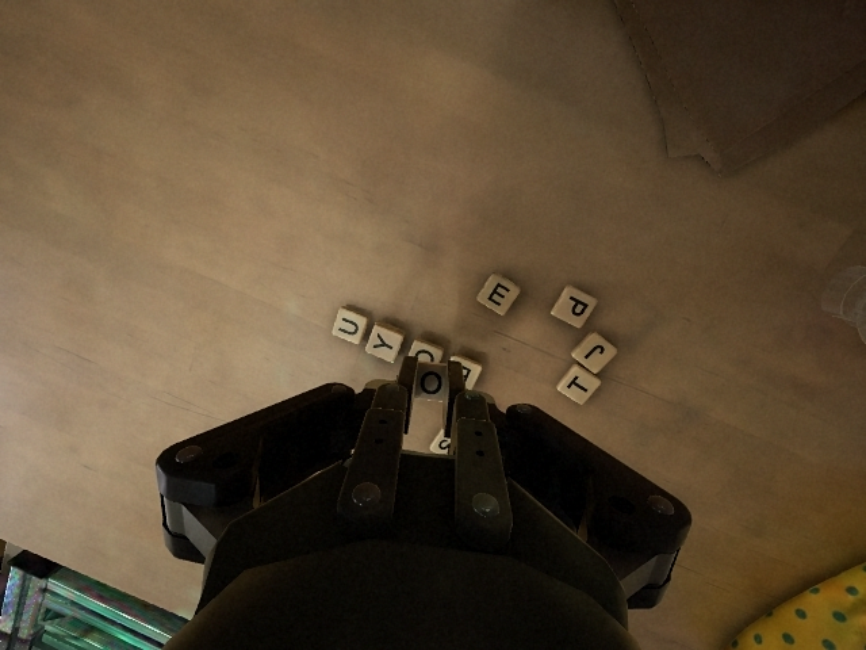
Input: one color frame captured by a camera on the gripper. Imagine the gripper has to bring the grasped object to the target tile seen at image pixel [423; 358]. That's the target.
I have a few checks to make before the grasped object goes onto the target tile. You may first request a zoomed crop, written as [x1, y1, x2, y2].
[360, 310, 500, 450]
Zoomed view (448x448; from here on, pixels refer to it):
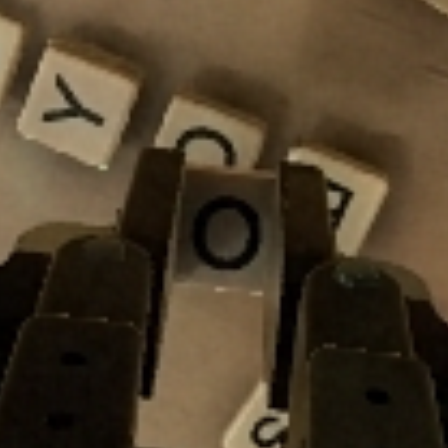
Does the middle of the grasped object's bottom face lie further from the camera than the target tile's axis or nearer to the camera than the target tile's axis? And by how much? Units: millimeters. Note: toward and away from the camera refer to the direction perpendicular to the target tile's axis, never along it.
nearer, 2.6 mm
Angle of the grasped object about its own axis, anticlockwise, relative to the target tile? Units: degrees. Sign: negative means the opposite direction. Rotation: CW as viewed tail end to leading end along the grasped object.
16.3
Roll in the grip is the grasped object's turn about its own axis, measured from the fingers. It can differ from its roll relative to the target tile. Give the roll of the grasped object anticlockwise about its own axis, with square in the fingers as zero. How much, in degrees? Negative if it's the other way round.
0.8
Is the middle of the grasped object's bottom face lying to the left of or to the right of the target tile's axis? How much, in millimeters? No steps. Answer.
right, 7.5 mm
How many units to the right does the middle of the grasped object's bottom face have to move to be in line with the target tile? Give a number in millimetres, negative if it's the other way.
-7.5
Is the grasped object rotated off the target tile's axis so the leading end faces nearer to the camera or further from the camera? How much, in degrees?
further, 9.3°
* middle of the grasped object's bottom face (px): (226, 225)
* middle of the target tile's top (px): (203, 156)
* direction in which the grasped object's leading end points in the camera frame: [0.05, -0.11, 0.99]
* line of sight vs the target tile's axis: 21.8°
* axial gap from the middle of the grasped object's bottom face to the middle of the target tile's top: 31.0 mm
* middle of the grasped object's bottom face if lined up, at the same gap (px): (177, 224)
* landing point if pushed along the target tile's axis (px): (245, 157)
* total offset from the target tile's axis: 8.0 mm
